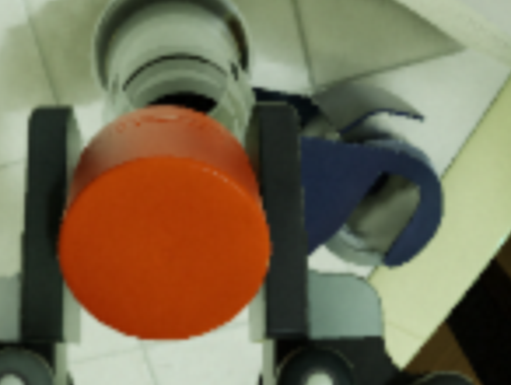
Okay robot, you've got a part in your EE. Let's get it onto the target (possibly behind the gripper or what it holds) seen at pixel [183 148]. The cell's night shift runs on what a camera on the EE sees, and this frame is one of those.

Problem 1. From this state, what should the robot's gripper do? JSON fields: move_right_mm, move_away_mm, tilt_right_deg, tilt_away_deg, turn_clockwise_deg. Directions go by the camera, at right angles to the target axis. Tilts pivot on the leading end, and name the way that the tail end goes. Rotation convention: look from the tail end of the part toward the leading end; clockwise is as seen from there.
{"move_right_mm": 4.1, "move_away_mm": -5.1, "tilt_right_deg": 1, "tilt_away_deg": -2, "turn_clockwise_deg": 0}
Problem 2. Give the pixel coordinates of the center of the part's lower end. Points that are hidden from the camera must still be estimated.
(163, 192)
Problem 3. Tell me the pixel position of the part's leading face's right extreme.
(255, 186)
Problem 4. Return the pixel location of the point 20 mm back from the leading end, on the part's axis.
(163, 249)
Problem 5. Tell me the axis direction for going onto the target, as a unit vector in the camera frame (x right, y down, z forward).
[0.02, -0.43, 0.90]
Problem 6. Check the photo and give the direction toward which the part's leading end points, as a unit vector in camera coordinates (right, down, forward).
[0.03, -0.46, 0.89]
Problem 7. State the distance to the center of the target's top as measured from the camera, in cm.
12.7 cm
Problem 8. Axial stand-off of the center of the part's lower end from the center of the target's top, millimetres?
7 mm
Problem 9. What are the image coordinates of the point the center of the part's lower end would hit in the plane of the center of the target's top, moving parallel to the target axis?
(163, 176)
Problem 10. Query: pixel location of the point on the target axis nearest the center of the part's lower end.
(185, 163)
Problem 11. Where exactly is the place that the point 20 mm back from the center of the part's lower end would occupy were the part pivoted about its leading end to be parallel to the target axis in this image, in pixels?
(165, 245)
